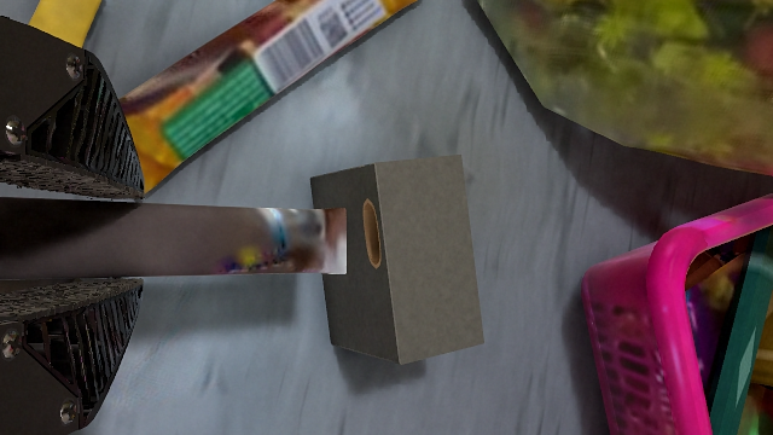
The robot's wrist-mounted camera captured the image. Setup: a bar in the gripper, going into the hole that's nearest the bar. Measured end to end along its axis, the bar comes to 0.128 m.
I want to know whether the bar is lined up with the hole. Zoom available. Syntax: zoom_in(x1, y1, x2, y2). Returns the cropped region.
zoom_in(40, 15, 460, 435)
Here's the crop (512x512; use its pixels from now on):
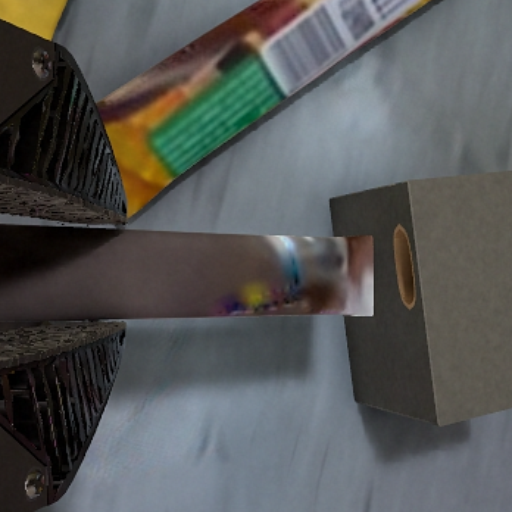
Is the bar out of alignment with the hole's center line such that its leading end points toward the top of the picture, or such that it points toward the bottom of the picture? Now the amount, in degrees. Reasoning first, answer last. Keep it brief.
Leading end at (373, 275)
50 mm back along its center line: (203, 274)
If it were straight, that would be at (193, 303)
The difference has a component of 26.5 px toward the top of the picture
At about 4.08 px/mm, that's 26.5 / 4.08 = 6.5 mm
Its tail end leans asin(6.5 / 50) = 7° that way, so its leading end points toward the bottom of the picture
Answer: Down, 7°
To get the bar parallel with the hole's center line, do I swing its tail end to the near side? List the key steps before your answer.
If it were straight, the bar would be seen about 65° from end-on
It's seen about 55° from end-on
Its tail end leans 65 - 55 = 10° to the near side, so its leading end points to the far side
Answer: No
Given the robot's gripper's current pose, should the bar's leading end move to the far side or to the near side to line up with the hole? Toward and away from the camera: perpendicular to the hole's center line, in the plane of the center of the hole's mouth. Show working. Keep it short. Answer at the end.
Leading end at (373, 275), hole at (404, 266)
Gap along the axis ≈ 17.6 mm
Pushed straight in, it lands at (428, 267)
Its miss has a component of 23.4 px to the near side
Scale that way ≈ 1.61 px/mm
Offset = 23.4 / 1.61 = 14.5 mm
Answer: Far side
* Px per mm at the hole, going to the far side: 1.5
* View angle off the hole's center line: 63°
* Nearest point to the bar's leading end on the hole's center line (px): (351, 274)
